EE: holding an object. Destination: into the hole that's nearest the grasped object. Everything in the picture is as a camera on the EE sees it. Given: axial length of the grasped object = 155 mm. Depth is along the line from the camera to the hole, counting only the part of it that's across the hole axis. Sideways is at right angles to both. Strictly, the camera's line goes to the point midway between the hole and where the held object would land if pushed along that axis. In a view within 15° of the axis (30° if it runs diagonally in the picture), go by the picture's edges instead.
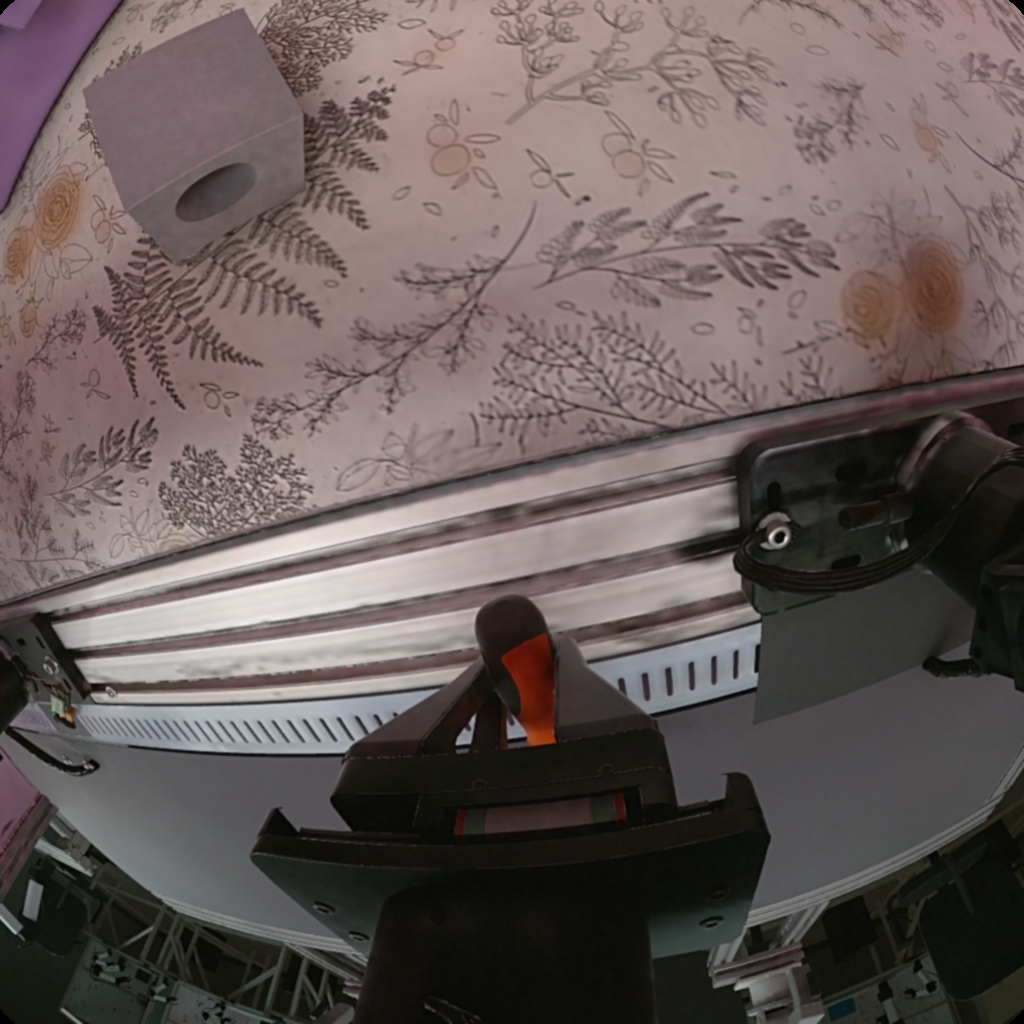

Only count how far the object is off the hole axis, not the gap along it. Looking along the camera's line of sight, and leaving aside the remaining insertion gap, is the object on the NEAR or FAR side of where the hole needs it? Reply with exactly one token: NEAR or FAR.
NEAR
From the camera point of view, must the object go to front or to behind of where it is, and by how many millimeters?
To behind, 9 mm
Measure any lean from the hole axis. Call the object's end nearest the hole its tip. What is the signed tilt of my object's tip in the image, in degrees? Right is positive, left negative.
9°
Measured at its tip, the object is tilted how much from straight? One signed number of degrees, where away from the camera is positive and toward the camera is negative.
-8°
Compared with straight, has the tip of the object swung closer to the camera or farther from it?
closer
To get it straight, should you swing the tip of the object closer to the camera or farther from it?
farther
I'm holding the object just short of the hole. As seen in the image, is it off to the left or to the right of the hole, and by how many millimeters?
To the right, 11 mm
